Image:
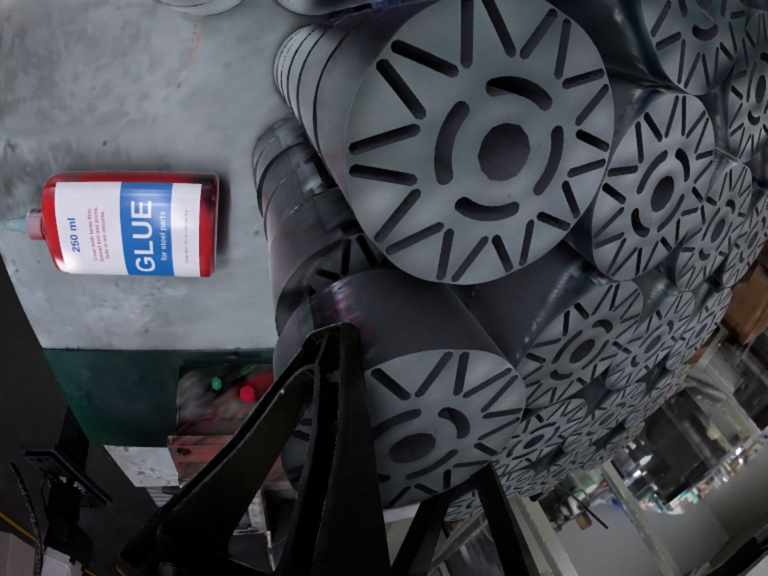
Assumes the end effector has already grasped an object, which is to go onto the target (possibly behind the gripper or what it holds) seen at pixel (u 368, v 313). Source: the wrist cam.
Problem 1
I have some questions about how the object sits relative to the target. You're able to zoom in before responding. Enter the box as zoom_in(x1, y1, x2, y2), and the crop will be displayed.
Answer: zoom_in(180, 180, 510, 510)
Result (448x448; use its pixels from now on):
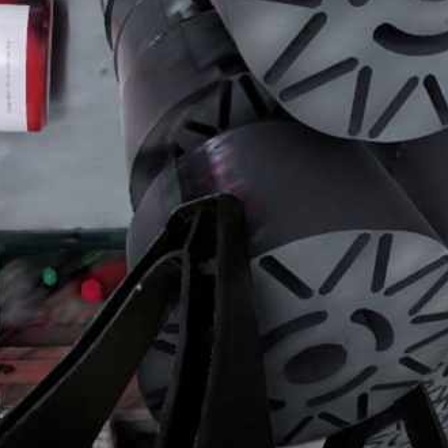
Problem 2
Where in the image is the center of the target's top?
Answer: x=256, y=181
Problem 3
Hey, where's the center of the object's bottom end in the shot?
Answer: x=267, y=245
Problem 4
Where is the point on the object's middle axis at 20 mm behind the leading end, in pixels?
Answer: x=288, y=298
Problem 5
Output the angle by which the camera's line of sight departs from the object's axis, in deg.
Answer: 43.5
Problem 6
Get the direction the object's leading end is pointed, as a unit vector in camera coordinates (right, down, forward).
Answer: [-0.27, -0.49, 0.83]
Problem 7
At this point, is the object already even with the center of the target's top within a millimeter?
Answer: No
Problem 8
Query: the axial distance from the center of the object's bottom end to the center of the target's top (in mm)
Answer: 22.2
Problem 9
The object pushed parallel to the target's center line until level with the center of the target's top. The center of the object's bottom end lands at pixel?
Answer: x=246, y=191
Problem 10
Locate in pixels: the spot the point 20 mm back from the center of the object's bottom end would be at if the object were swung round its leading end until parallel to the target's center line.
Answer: x=290, y=303
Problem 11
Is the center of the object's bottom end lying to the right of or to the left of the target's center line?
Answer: Left
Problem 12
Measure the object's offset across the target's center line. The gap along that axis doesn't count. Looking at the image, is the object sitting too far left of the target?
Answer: Yes
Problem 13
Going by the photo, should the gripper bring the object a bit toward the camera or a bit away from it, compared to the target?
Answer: A bit toward the camera, 2.3 mm.
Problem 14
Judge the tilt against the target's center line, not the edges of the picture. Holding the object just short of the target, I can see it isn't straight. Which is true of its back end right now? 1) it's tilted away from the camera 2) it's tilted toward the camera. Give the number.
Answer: 2
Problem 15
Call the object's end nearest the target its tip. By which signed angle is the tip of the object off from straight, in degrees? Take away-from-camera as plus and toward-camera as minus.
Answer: +7.0°
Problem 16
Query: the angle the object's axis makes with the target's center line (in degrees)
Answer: 7.0
